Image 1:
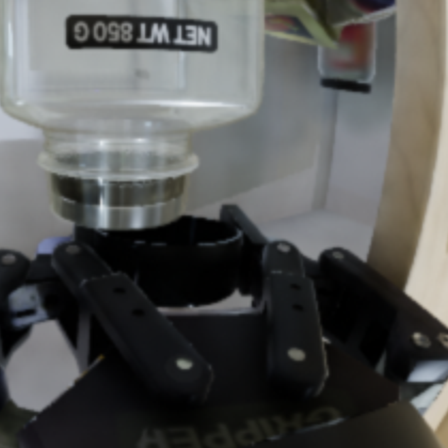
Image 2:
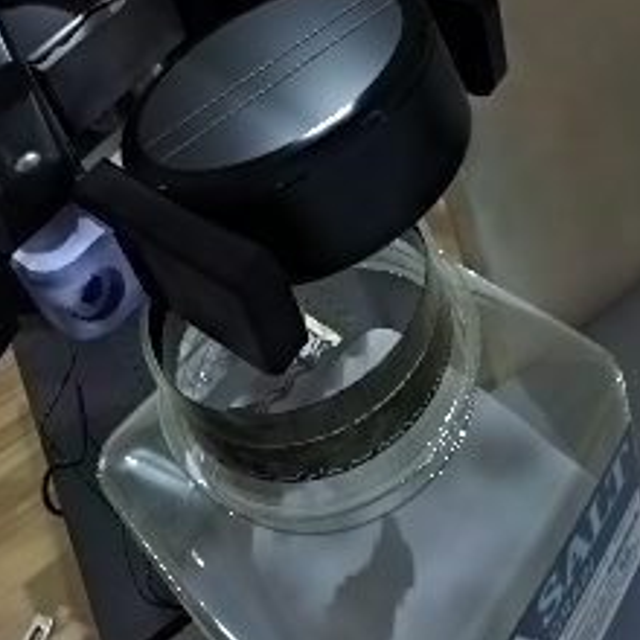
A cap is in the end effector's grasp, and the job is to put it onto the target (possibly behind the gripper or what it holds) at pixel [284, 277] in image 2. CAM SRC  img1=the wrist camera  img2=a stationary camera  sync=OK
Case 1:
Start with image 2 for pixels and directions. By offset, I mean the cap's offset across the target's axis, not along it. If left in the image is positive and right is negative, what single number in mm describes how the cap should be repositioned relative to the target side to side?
+12.6 mm

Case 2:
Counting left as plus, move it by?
12.6 mm

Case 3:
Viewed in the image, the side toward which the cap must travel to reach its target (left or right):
Left

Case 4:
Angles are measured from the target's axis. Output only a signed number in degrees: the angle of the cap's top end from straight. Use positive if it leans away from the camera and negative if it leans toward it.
7.3

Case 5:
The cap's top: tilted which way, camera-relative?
Away from the camera.

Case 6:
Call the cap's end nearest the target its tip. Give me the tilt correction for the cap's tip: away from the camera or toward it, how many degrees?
Away from the camera, 7.3°

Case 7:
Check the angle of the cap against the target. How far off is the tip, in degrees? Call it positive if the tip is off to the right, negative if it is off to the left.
+6.7°

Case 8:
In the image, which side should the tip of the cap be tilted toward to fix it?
Left

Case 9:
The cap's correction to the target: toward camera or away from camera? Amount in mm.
Toward camera, 13.3 mm.

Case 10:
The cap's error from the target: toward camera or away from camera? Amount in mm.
Away from camera, 13.3 mm.

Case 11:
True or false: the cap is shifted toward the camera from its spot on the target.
False
